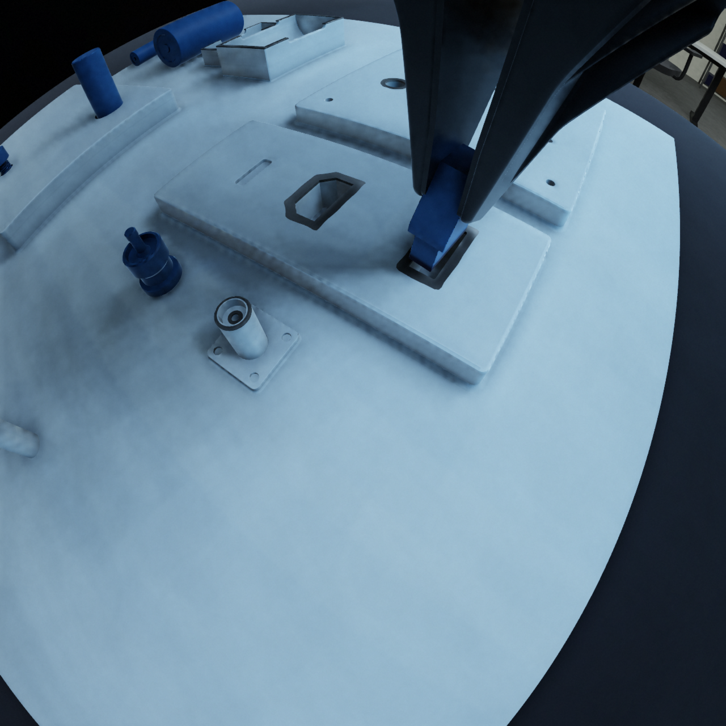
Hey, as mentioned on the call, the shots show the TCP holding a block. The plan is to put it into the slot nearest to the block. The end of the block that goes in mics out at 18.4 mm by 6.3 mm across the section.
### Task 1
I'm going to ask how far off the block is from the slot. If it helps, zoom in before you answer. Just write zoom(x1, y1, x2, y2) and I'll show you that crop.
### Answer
zoom(350, 140, 520, 310)
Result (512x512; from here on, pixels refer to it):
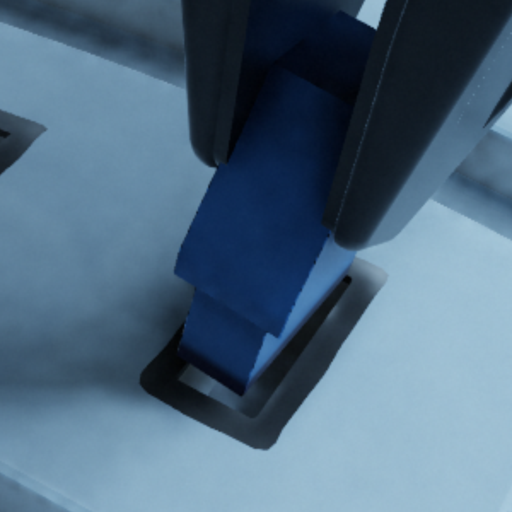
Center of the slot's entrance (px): (268, 325)
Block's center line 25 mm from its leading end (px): (350, 80)
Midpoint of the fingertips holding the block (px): (298, 203)
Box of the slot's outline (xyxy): [172, 242, 355, 421]
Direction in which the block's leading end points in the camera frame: [-0.07, 0.37, 0.92]
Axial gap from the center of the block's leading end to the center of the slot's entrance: 1.5 mm
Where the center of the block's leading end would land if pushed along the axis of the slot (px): (264, 322)
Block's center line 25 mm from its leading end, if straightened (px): (318, 70)
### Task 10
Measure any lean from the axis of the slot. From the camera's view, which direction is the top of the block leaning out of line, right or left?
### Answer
Right
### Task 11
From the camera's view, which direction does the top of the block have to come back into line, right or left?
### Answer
Left
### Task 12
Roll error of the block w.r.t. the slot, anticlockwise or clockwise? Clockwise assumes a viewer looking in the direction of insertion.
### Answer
Clockwise
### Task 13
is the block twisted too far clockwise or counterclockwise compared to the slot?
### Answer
clockwise
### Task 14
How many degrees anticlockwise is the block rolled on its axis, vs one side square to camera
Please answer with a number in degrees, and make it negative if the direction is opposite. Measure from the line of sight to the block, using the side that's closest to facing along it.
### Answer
-16
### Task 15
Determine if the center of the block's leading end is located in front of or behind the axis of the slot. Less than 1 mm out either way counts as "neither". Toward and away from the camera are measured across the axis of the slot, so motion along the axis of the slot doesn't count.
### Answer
neither
